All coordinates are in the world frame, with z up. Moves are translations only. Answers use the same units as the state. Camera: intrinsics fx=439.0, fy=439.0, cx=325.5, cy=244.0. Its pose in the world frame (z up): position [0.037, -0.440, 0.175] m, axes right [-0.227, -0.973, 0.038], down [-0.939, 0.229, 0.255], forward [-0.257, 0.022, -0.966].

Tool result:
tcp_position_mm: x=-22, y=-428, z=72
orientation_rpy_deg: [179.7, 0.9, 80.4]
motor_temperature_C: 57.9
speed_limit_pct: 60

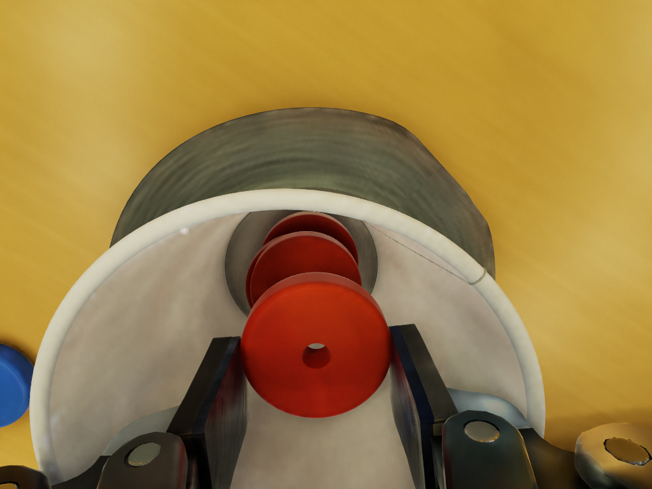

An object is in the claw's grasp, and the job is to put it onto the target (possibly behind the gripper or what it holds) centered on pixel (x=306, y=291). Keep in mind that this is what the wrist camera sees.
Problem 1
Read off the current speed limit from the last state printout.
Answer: 60%
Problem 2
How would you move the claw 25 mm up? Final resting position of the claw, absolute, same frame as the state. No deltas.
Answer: x=-22, y=-428, z=97
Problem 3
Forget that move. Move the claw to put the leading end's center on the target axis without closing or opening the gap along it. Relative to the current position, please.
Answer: x=2, y=2, z=0
